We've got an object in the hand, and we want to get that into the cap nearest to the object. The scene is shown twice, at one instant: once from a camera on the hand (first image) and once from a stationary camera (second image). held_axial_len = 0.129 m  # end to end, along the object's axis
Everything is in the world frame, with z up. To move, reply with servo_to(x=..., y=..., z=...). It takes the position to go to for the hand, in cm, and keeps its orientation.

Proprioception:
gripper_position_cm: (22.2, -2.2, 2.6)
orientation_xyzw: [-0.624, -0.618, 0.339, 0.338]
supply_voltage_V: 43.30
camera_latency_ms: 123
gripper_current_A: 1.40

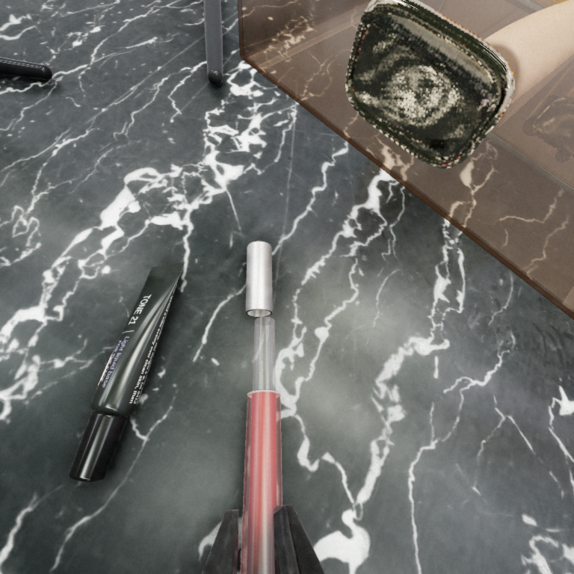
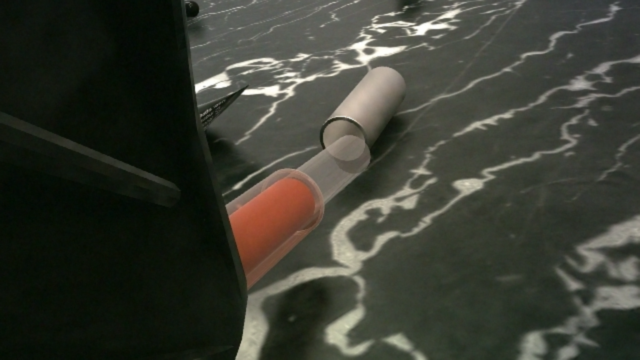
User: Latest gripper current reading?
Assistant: 1.40 A
